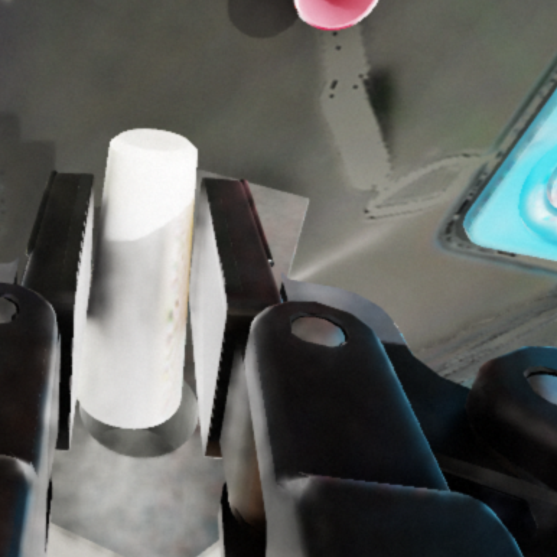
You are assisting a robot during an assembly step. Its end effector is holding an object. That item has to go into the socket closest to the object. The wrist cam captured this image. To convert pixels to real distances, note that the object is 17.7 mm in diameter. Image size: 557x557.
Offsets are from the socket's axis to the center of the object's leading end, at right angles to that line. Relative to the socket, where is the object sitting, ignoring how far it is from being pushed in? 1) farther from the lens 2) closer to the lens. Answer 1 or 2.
2
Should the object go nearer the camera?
No
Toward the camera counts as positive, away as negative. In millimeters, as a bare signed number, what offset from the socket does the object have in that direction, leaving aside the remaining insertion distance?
2.3
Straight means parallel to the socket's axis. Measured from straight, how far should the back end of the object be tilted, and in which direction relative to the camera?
12°, toward the camera
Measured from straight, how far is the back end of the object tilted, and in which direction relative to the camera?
12°, away from the camera
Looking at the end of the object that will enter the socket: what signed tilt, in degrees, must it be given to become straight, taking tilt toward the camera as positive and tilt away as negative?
-12°
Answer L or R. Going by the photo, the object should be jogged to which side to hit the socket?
R
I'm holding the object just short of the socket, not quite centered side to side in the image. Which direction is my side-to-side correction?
Rightward.
